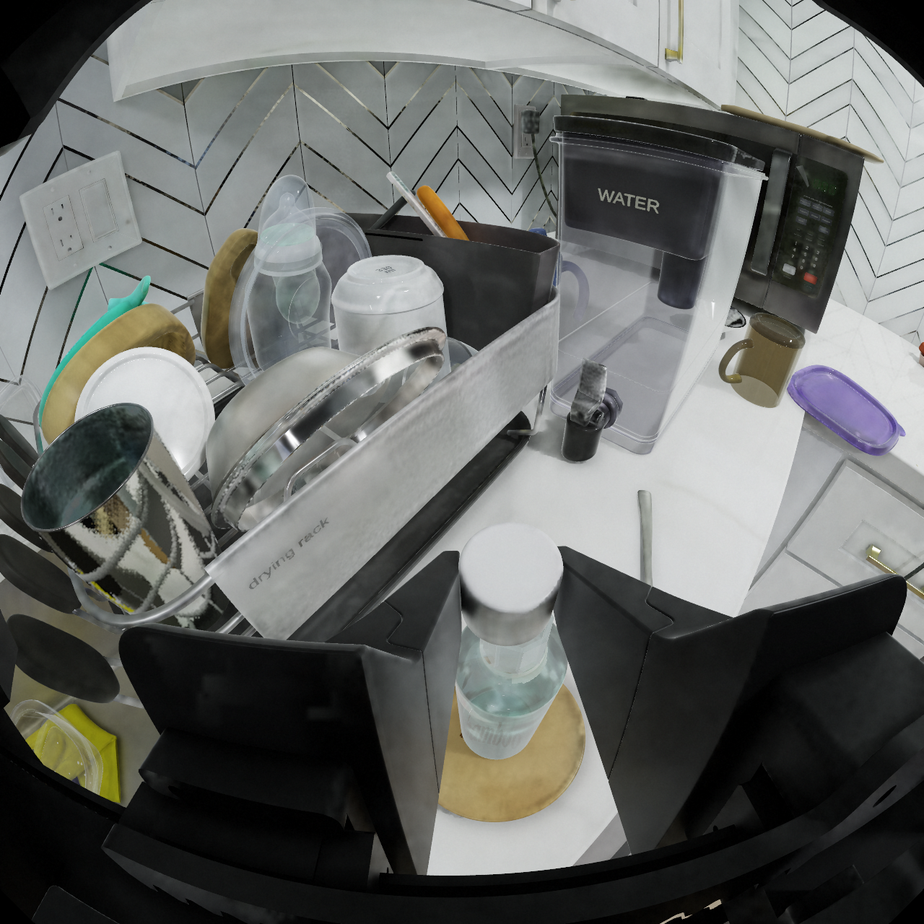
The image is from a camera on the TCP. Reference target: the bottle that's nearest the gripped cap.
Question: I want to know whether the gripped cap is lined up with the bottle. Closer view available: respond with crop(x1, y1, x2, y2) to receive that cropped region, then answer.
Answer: crop(420, 530, 570, 680)
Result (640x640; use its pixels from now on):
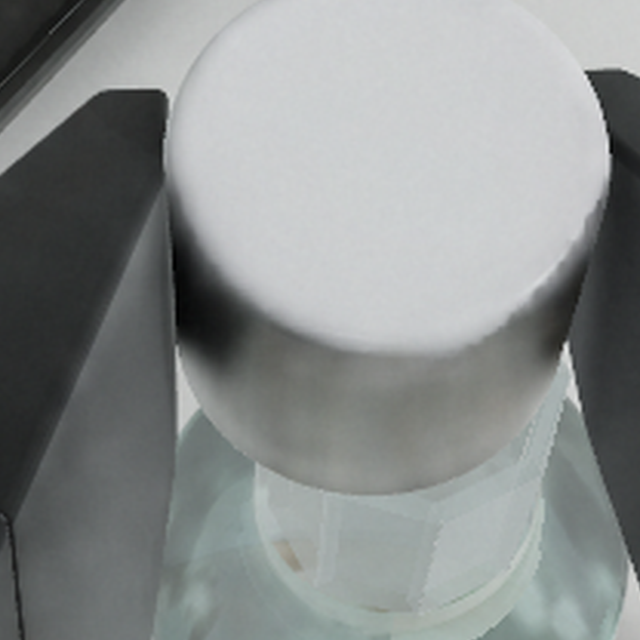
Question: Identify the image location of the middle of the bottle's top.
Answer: (423, 387)
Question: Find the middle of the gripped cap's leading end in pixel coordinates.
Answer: (369, 317)
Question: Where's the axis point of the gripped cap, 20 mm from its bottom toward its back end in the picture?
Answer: (388, 151)
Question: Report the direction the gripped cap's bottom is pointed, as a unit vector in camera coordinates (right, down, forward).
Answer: [0.04, 0.69, 0.73]
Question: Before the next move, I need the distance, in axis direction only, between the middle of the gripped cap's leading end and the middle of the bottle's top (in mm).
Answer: 3.5 mm
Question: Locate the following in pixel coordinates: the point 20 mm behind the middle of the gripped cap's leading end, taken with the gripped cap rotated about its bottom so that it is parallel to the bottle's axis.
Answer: (392, 134)
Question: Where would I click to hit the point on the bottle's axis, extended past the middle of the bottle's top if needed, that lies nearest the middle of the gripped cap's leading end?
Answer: (428, 362)
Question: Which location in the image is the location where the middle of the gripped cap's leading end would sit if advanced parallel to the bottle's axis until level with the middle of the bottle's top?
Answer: (366, 343)
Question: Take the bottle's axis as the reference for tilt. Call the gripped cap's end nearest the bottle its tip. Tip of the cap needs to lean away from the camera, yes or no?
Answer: No
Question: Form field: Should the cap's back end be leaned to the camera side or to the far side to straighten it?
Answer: The back end should be leaned 3.1° to the far side.
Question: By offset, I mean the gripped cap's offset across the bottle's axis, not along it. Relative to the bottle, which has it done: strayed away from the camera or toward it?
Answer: away
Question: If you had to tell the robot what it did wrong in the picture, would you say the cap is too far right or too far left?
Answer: I'd say it's too far left.
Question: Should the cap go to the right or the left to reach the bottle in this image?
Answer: The right
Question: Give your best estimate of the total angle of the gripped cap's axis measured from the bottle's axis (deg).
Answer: 3.1 degrees
